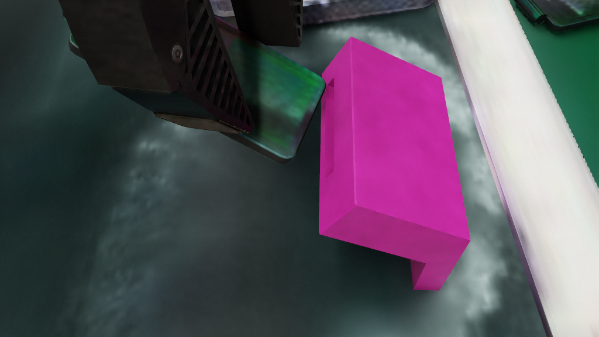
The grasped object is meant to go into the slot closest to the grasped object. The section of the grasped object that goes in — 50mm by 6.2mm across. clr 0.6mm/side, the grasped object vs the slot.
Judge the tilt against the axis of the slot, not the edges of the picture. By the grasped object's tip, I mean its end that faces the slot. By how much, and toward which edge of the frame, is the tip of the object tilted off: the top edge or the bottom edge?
8.6° toward the bottom edge
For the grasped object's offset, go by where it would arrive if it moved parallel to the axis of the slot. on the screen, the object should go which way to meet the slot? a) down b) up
b
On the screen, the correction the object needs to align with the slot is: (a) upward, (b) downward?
(a) upward
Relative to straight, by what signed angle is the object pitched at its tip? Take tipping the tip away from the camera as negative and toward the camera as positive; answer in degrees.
+15.1°
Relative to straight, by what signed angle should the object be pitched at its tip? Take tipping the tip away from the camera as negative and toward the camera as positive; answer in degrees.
-15.1°
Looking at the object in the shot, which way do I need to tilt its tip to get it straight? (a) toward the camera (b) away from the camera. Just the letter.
b
